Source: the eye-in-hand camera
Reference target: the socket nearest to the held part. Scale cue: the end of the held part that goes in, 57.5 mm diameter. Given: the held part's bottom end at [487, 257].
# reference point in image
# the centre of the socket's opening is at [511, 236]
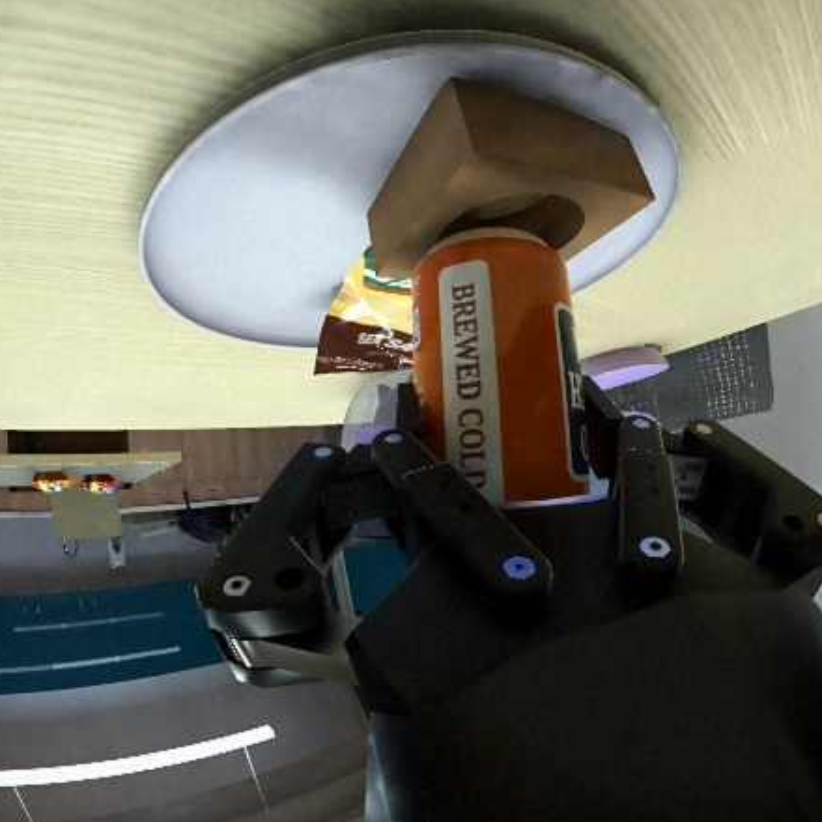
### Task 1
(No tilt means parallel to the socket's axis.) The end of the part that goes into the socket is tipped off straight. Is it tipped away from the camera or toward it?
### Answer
away
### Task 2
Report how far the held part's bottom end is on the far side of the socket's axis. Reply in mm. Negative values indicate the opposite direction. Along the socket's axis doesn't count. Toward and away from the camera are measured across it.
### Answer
0
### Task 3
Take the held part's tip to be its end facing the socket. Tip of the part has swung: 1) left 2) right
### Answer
2
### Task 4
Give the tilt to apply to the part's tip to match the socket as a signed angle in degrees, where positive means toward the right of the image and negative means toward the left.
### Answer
-7°
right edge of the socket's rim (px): [584, 220]
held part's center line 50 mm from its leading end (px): [498, 389]
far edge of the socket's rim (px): [516, 265]
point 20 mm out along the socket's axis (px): [523, 284]
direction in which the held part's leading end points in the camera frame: [-0.03, -0.97, 0.24]
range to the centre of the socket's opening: 18.1 cm
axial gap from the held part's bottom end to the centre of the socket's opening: 6 mm
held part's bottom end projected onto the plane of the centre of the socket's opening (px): [484, 243]
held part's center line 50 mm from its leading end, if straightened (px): [516, 387]
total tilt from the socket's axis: 8°
